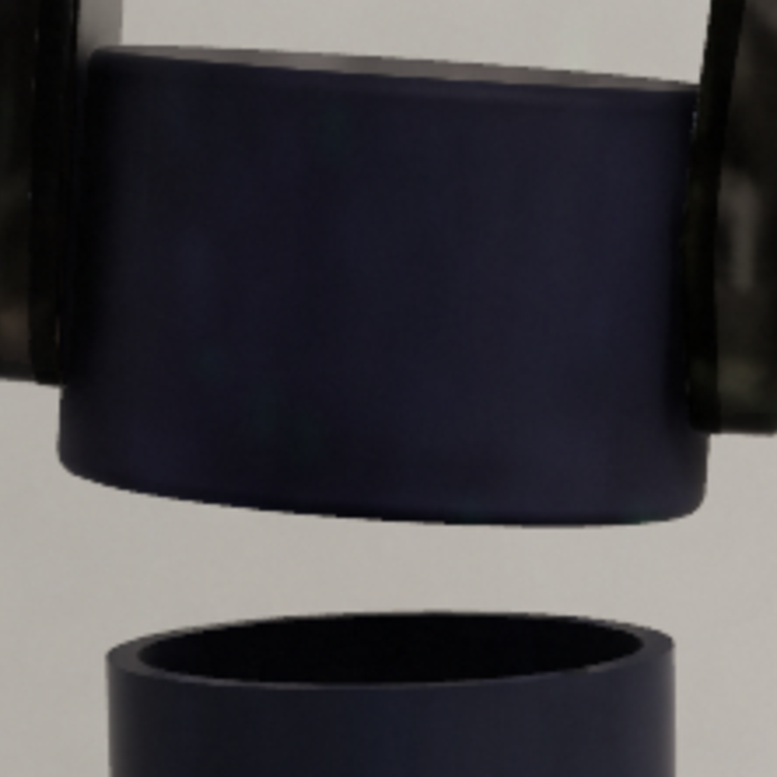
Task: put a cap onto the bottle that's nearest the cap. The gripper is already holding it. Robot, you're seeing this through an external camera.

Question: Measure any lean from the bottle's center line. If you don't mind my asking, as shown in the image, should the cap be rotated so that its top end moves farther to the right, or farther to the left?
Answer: Its top end should move 5° farther to the left.
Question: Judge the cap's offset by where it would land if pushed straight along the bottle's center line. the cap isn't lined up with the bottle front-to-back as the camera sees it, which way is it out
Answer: back, away from the camera
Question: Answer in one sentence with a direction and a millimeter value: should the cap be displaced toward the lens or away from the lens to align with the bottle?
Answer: It should be displaced 10.3 mm toward the lens.
